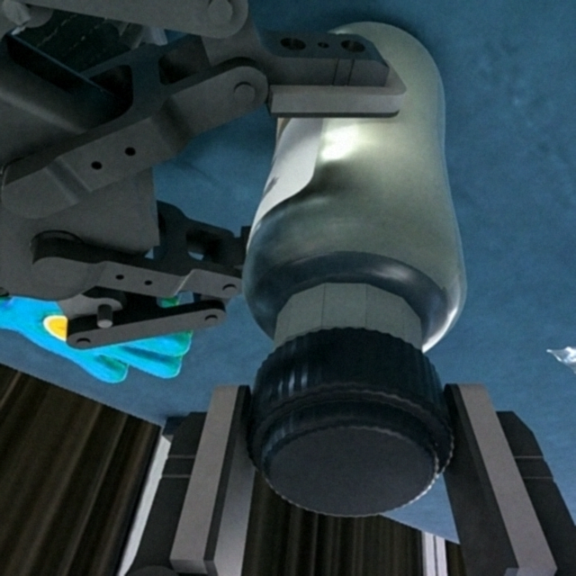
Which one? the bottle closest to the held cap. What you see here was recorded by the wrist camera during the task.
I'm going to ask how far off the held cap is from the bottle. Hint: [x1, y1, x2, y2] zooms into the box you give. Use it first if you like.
[210, 250, 480, 520]
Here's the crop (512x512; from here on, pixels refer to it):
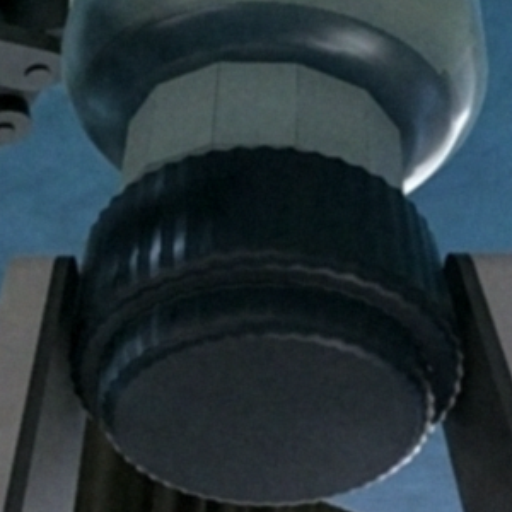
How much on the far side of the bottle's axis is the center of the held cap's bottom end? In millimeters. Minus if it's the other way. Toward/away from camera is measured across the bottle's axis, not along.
-1.6
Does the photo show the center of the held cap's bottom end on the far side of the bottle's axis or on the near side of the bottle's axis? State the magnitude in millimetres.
1.6 mm to the near side
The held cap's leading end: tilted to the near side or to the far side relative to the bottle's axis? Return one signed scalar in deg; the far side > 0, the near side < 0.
12.3
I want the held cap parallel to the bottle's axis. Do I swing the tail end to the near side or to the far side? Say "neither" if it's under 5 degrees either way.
Far side
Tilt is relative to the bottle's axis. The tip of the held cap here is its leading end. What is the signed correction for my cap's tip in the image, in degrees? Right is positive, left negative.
4.9°
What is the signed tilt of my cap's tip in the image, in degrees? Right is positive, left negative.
-4.9°
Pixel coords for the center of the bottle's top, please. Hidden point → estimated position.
(259, 226)
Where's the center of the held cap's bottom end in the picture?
(256, 271)
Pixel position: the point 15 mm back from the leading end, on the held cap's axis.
(263, 383)
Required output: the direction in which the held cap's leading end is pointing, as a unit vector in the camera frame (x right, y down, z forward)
[0.05, -0.61, 0.79]
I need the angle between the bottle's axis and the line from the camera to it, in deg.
59.3
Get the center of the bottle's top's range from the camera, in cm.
11.5 cm
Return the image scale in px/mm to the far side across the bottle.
4.1
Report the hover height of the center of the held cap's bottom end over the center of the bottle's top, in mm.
7.2
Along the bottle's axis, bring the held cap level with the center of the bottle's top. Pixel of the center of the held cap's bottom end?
(259, 219)
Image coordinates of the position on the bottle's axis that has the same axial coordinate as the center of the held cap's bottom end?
(257, 278)
